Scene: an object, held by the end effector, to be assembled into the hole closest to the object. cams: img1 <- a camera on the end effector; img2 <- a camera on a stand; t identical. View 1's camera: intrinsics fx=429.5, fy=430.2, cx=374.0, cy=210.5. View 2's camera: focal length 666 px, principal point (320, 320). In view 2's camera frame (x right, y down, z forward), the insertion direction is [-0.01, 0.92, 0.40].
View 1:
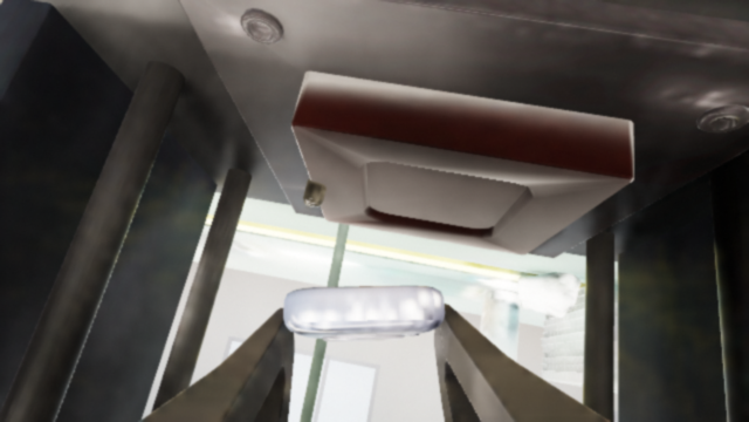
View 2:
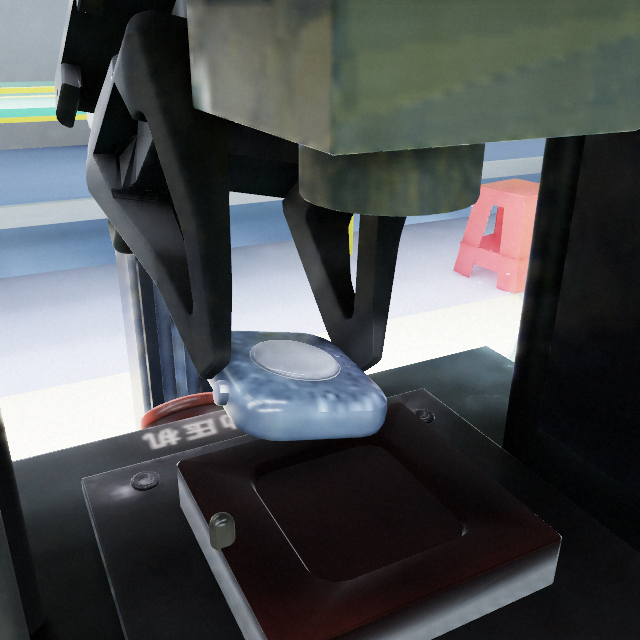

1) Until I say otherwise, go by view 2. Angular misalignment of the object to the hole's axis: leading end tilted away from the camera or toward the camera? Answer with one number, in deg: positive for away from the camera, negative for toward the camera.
-5
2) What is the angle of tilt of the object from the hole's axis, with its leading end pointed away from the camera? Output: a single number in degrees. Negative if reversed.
-5
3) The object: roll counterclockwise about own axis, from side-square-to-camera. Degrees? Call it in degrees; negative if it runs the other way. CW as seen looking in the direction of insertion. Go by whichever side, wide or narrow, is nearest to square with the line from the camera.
27
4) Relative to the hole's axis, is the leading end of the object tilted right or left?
Left
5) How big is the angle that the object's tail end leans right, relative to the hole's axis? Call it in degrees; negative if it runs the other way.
11
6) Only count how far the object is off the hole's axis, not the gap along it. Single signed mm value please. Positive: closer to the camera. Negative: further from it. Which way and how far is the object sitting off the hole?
1.8
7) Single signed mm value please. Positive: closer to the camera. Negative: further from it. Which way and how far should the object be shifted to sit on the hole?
-1.8
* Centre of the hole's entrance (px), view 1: (436, 206)
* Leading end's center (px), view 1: (362, 296)
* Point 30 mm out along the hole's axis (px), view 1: (422, 302)
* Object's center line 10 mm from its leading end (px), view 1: (363, 334)
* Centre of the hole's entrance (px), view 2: (355, 496)
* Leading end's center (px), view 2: (287, 396)
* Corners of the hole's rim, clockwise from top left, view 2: (240, 468), (379, 428), (484, 527), (320, 591)
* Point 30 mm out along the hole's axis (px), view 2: (358, 401)
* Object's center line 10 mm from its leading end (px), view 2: (294, 361)
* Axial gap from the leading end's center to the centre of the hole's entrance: 32.3 mm
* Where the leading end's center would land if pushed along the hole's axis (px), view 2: (288, 499)
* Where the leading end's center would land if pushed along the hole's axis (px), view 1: (383, 189)
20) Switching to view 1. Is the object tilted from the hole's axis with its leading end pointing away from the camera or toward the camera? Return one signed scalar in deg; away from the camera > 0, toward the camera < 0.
-1
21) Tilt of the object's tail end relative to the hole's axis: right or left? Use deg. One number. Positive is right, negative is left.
12
